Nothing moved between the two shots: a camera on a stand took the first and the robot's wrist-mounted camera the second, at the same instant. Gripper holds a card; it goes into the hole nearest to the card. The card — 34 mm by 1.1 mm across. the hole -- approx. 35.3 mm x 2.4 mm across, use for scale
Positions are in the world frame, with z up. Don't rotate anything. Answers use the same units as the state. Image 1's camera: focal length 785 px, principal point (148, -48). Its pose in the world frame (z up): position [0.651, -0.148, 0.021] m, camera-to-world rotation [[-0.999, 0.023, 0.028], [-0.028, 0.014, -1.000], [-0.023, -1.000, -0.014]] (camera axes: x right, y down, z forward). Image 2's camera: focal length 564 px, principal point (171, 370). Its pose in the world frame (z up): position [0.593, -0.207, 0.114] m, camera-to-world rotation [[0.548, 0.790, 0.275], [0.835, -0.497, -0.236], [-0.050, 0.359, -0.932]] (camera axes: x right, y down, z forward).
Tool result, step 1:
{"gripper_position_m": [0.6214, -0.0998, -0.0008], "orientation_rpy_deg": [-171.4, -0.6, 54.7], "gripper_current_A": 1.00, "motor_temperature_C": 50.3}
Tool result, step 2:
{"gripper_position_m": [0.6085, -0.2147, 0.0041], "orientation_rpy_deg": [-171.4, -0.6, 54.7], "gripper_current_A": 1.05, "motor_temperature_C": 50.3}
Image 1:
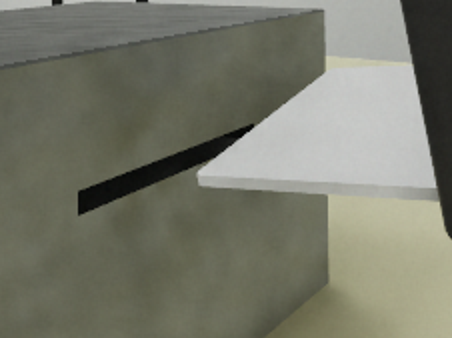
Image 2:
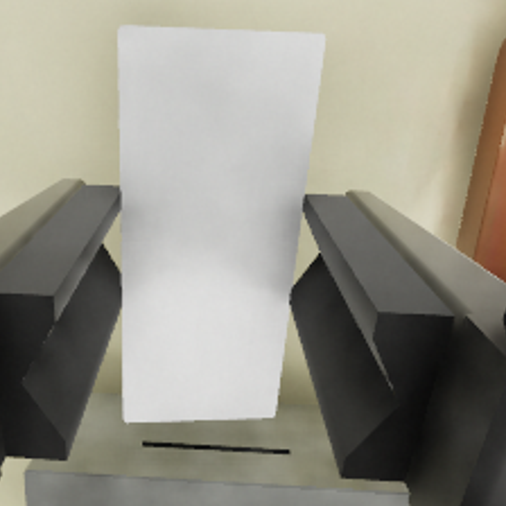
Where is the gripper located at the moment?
[0.6085, -0.2147, 0.0041]
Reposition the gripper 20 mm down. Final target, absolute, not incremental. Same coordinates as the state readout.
[0.6085, -0.2147, -0.0159]
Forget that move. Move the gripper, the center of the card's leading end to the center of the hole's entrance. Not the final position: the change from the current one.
[0.0107, -0.0024, -0.0055]
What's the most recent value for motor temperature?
50.3 C
